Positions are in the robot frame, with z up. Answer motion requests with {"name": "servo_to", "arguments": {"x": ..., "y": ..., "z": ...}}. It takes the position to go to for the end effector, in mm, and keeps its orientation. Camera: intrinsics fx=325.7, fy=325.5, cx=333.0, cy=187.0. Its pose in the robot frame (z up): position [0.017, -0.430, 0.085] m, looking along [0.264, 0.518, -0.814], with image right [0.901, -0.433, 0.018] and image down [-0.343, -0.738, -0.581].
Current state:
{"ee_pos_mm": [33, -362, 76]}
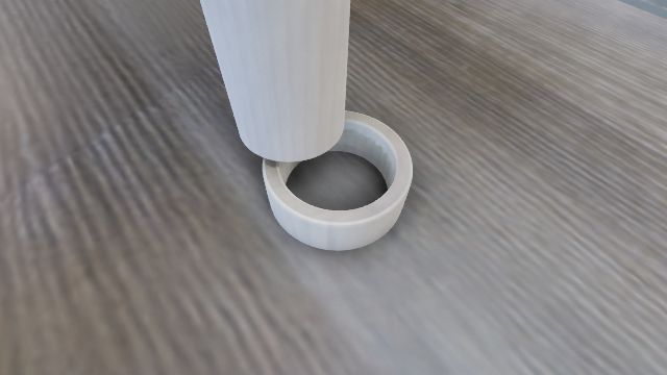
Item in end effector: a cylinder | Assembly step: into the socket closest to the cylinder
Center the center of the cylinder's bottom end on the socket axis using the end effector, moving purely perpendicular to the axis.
{"name": "servo_to", "arguments": {"x": 41, "y": -377, "z": 76}}
